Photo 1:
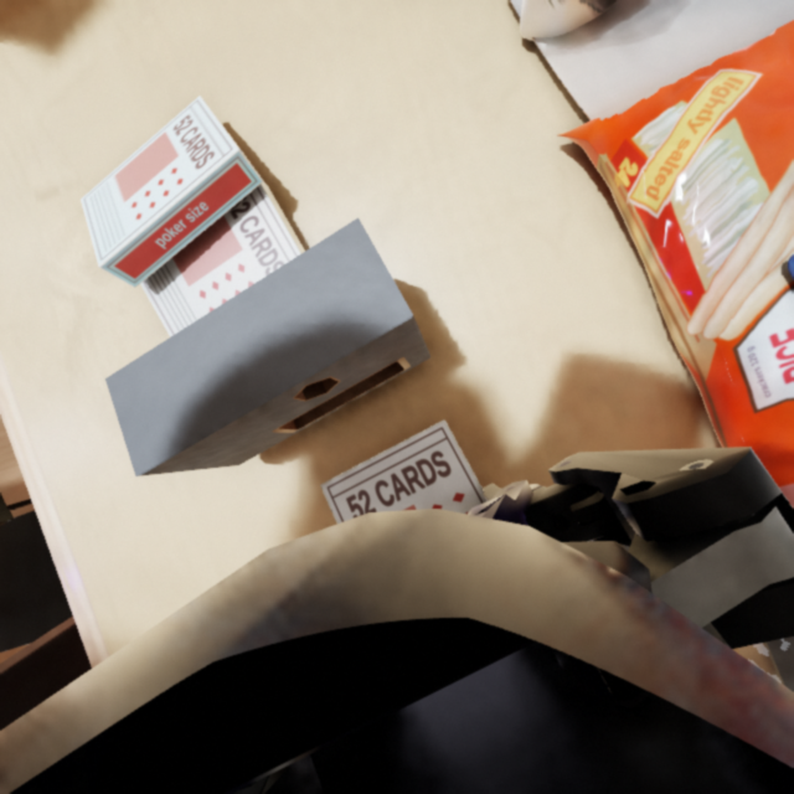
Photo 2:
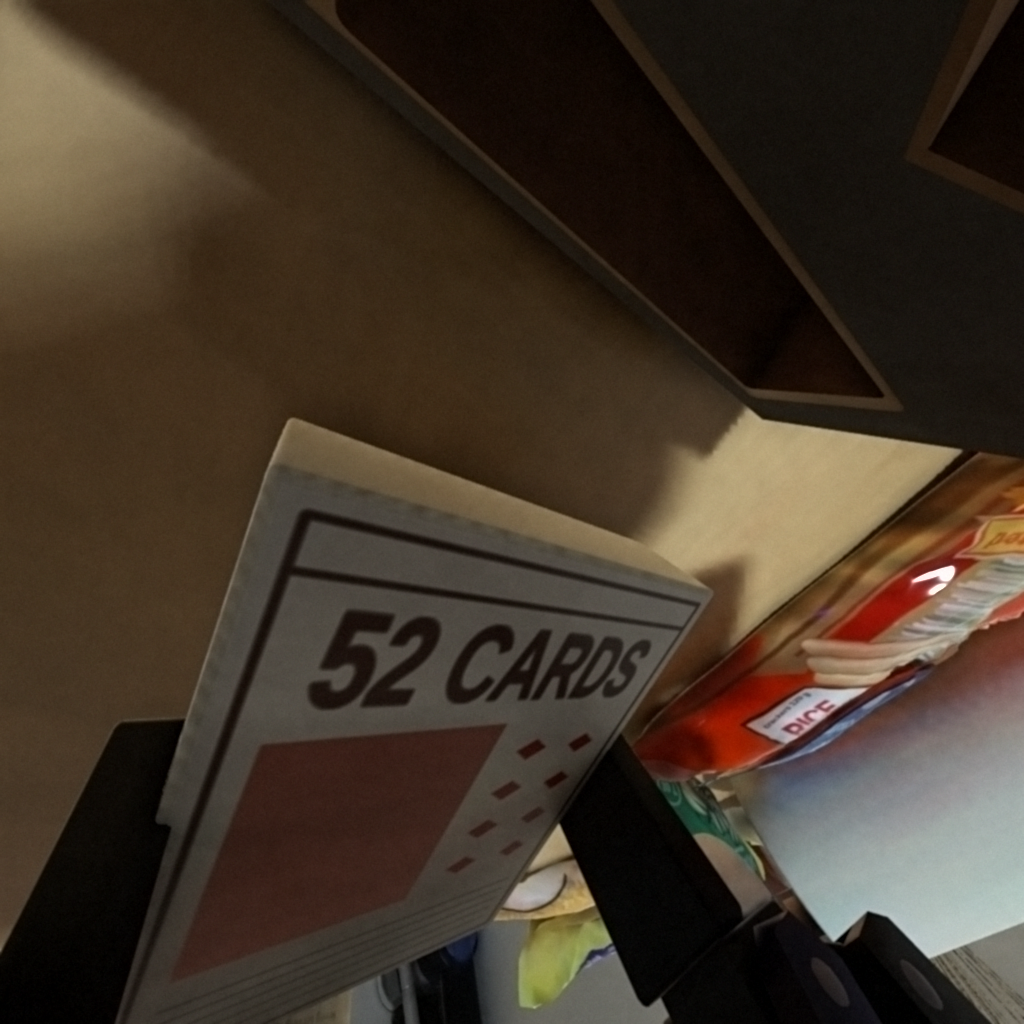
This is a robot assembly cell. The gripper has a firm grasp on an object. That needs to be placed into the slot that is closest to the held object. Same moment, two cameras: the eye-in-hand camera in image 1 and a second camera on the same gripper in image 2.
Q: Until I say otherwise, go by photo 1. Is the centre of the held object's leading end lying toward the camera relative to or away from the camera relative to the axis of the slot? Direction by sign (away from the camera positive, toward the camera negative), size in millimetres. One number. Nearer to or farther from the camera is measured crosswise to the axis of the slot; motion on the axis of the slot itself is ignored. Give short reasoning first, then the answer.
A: Photo 1: leading end at [384, 452], slot at [343, 398]
Photo 2: leading end at [549, 522], slot at [666, 247]
Let g be the gap along the axis, d the offset away from photo 1's camera, and s the offset to the right in photo 1
s ≈ 6.6 mm
In photo 1 it looks 32.1 mm out along the axis: 0.96 g + 0.27 d - 0.01 s = 32.1
In photo 2 it looks 2.7 mm across the axis (right is positive): -0.72 d + 0.69 s = 2.7
Solving: g = 32.8 mm, d = 2.6 mm
So: 2.6
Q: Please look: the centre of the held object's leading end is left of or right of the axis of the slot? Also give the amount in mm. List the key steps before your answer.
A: Leading end at [384, 452], slot at [343, 398]
Gap along the axis ≈ 32.7 mm
Pushed straight in, it lands at [355, 393]
Its miss has a component of 13.3 px right
Scale that way ≈ 2.01 px/mm
Offset = 13.3 / 2.01 = 6.6 mm
So: right, 6.6 mm
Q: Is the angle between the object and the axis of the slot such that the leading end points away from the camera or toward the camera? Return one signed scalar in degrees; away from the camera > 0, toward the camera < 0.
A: -1
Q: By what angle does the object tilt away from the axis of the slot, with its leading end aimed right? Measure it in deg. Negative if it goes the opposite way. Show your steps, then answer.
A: Leading end at [384, 452]
20 mm back along its center line: [403, 490]
If it were straight, that would be at [403, 490]
The difference has a component of 0.2 px right
At about 2.13 px/mm, that's 0.2 / 2.13 = 0.1 mm
Its tail end leans asin(0.1 / 20) = 0° that way
So: 0
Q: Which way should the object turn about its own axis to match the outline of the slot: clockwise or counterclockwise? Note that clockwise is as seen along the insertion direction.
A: counterclockwise
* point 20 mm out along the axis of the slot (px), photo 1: [360, 434]
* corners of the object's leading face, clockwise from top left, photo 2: [288, 414], [640, 541], [717, 592], [268, 464]
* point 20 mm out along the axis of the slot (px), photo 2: [576, 426]
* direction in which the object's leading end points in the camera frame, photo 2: [0.44, -0.87, -0.21]
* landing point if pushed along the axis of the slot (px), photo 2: [671, 287]
